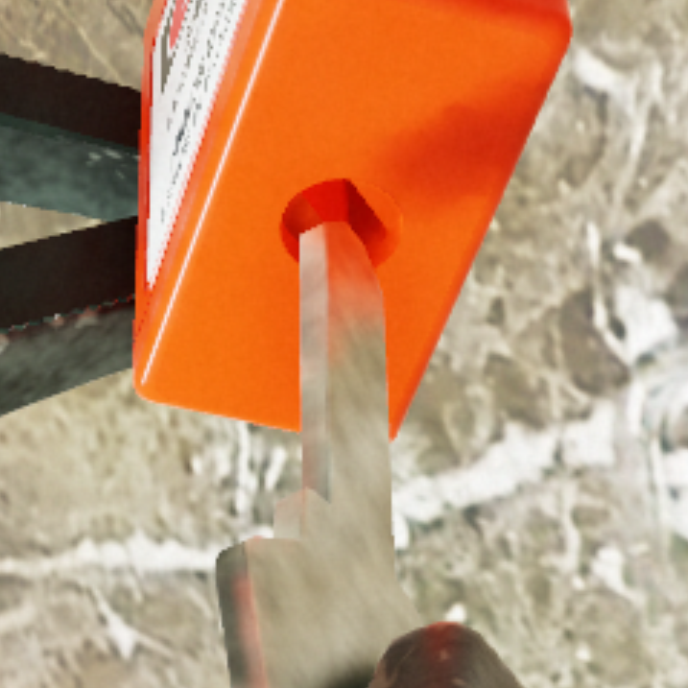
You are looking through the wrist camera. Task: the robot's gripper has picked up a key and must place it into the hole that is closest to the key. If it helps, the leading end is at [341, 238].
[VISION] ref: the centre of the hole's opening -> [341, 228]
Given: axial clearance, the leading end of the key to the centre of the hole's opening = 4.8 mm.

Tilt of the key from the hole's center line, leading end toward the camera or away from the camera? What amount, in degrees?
0°

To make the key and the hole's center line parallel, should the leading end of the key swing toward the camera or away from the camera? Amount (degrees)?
0°

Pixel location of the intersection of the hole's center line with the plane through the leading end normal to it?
[344, 272]

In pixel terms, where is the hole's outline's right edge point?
[403, 224]

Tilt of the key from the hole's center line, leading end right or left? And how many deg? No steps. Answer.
right, 1°

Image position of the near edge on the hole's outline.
[338, 178]

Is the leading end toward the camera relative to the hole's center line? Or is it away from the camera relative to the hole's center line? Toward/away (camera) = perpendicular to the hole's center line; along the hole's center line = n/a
toward

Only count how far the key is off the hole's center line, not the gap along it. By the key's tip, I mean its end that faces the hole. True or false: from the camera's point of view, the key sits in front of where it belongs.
True

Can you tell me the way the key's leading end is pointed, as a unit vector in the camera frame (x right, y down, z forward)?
[-0.03, -0.70, 0.72]

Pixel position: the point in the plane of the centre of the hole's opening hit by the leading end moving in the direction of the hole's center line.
[338, 194]
